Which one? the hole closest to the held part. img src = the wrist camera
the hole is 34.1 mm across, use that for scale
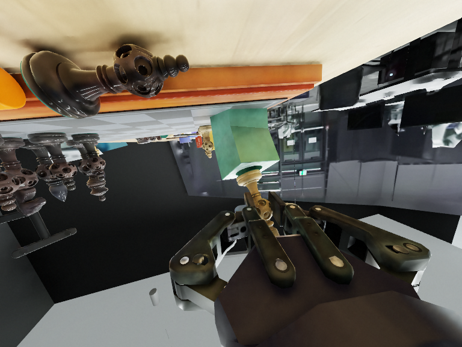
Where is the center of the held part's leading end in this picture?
[247, 173]
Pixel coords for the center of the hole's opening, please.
[249, 171]
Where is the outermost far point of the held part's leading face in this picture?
[248, 176]
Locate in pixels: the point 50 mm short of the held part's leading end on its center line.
[263, 215]
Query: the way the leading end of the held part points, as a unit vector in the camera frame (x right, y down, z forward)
[-0.32, -0.91, 0.26]
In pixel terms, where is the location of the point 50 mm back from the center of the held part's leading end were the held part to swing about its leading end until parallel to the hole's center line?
[260, 216]
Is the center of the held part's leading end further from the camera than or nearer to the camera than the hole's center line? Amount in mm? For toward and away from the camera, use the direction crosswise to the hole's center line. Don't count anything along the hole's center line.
Unclear from this view: somewhere between 15.0 mm nearer and 5.0 mm further. A closer look or another angle would help.
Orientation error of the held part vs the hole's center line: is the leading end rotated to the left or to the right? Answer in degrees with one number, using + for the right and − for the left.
-4
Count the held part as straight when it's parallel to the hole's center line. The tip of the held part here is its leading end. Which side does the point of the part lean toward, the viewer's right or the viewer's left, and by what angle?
The viewer's left, 4°
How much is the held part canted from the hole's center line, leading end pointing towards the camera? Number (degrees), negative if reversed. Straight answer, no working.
1
